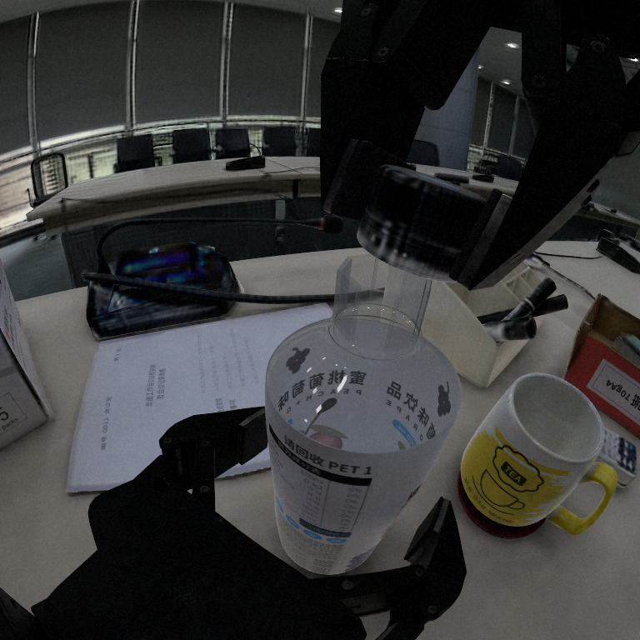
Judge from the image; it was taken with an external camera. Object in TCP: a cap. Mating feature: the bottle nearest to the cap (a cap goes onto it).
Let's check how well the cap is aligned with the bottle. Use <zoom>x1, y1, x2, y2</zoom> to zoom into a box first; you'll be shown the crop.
<zoom>290, 130, 500, 340</zoom>
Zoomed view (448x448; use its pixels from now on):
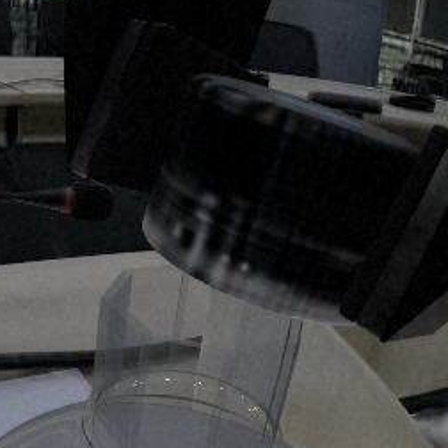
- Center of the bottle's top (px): (206, 303)
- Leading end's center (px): (264, 263)
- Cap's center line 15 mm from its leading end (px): (303, 150)
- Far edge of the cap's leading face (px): (266, 230)
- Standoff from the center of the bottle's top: 6 mm
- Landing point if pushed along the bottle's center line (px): (256, 304)
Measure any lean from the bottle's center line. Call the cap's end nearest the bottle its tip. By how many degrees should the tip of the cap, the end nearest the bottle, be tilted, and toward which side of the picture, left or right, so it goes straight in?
8° to the right
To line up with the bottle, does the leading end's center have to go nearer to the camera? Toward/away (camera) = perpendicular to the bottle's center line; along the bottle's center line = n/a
Yes
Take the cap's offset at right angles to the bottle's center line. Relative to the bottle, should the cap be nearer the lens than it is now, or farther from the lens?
Nearer
